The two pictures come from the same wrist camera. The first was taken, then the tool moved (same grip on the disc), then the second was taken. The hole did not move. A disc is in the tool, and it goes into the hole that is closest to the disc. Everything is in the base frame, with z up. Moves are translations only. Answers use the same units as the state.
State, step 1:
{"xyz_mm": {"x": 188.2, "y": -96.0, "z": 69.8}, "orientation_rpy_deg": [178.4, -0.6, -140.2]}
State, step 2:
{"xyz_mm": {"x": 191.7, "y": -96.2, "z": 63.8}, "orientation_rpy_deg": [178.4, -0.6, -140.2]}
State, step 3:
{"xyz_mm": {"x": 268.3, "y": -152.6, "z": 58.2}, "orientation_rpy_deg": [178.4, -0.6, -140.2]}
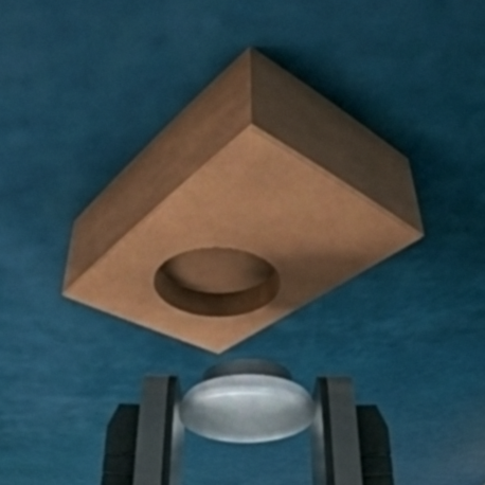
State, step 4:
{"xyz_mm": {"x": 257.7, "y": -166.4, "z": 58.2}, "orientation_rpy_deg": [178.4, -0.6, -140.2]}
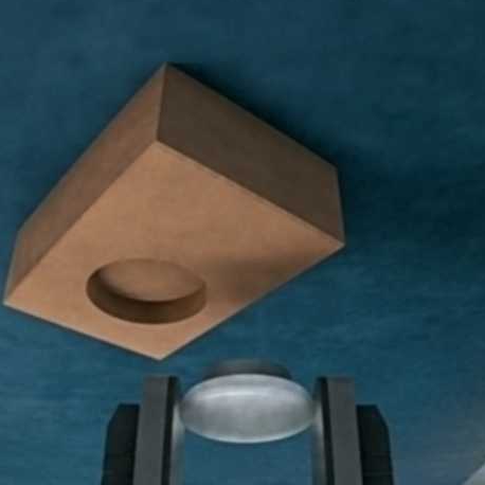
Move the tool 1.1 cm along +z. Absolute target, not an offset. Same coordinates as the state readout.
{"x": 257.7, "y": -166.4, "z": 69.2}
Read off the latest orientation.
[178.4, -0.6, -140.2]
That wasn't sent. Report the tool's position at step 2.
{"x": 191.7, "y": -96.2, "z": 63.8}
